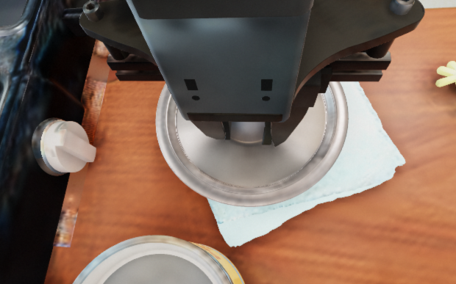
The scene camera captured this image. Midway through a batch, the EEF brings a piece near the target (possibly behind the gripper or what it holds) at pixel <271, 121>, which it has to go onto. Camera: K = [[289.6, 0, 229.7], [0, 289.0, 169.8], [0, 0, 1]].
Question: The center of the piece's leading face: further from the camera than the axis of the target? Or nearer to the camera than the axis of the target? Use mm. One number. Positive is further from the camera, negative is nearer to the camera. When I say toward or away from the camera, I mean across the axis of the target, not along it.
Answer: -0.6
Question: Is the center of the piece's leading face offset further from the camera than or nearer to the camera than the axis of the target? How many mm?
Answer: 0.6 mm nearer
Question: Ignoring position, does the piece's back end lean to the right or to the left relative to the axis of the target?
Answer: Right
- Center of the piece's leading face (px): (249, 114)
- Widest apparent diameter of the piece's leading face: 160 px
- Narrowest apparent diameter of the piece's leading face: 143 px
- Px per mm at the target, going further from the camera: 1.6
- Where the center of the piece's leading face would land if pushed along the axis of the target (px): (251, 125)
